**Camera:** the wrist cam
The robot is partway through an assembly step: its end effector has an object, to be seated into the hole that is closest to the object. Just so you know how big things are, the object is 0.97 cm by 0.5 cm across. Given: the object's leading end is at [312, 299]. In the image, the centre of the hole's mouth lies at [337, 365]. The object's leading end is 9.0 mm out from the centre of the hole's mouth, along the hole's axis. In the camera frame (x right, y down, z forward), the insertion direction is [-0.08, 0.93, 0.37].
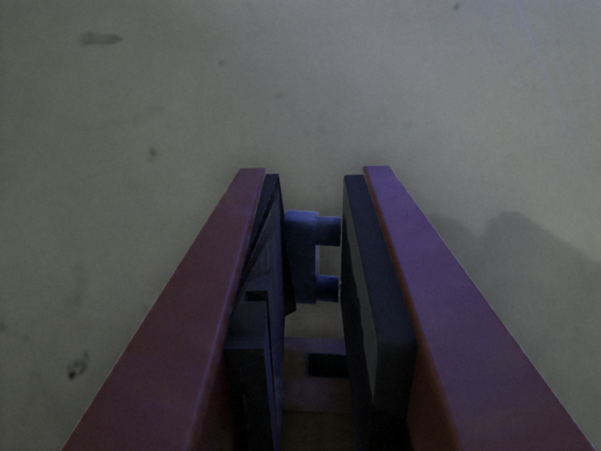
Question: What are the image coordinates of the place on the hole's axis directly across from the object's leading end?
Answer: [343, 323]
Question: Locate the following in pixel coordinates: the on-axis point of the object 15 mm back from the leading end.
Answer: [311, 232]
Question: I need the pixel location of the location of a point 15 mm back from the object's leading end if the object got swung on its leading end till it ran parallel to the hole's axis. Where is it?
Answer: [320, 224]
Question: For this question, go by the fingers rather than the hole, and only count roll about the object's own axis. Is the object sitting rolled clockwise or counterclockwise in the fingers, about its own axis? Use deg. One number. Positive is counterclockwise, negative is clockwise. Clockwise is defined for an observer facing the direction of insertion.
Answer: -8
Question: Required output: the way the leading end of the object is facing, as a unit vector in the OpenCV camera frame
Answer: [0.03, 0.84, 0.54]
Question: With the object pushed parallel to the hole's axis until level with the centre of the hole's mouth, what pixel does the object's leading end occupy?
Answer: [308, 338]
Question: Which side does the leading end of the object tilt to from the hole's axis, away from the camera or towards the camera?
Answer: Away
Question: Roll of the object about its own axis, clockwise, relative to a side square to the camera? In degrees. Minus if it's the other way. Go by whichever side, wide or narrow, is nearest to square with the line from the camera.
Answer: 9
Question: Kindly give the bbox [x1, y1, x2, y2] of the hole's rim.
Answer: [307, 353, 369, 379]
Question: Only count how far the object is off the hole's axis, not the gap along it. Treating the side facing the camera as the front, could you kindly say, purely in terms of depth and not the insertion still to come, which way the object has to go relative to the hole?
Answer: Toward the front
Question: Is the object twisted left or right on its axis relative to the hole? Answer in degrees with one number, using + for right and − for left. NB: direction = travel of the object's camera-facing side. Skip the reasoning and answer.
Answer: -10
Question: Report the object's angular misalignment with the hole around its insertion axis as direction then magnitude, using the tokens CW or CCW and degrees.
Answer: CW 10
